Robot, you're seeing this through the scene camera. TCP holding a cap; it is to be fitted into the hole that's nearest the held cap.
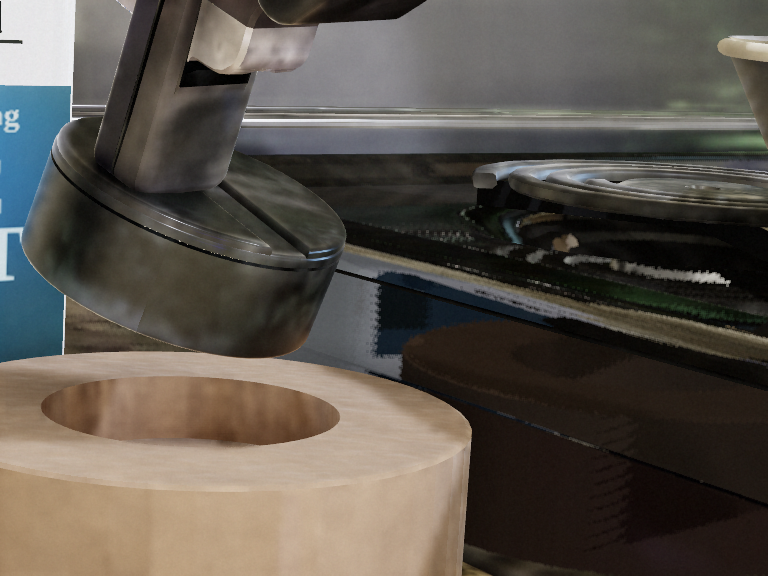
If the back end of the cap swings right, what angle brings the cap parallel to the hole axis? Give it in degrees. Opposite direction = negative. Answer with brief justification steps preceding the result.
Leading end at (166, 285)
10 mm back along its center line: (184, 237)
If it were straight, that would be at (168, 231)
The difference has a component of 16.3 px right
At about 5.53 px/mm, that's 16.3 / 5.53 = 2.9 mm
Its back end leans asin(2.9 / 10) = 17° that way, so its leading end points left
Answer: -17
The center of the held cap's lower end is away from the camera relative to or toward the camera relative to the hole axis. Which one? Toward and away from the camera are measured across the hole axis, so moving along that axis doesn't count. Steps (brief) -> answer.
Leading end at (166, 285), hole at (192, 409)
Gap along the axis ≈ 24.2 mm
Pushed straight in, it lands at (160, 414)
Its miss has a component of 6.0 px toward the camera
Scale that way ≈ 1.28 px/mm
Offset = 6.0 / 1.28 = 4.7 mm
Answer: Toward
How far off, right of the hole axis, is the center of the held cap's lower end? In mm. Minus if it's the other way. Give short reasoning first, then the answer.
Leading end at (166, 285), hole at (192, 409)
Gap along the axis ≈ 24.2 mm
Pushed straight in, it lands at (160, 414)
Its miss has a component of 31.1 px left
Scale that way ≈ 5.38 px/mm
Offset = 31.1 / 5.38 = 5.8 mm
Answer: -5.8
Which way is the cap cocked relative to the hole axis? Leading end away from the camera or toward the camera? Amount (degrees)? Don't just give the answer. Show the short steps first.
If it were straight, the cap would be seen about 80° from end-on
It's seen about 70° from end-on
Its back end leans 80 - 70 = 10° toward the camera, so its leading end points away from the camera
Answer: 10 degrees away
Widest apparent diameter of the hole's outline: 299 px
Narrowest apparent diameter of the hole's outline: 71 px
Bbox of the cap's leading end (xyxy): [19, 217, 305, 360]
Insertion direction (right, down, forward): [-0.06, 0.98, 0.17]
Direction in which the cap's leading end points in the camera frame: [-0.37, 0.88, 0.30]
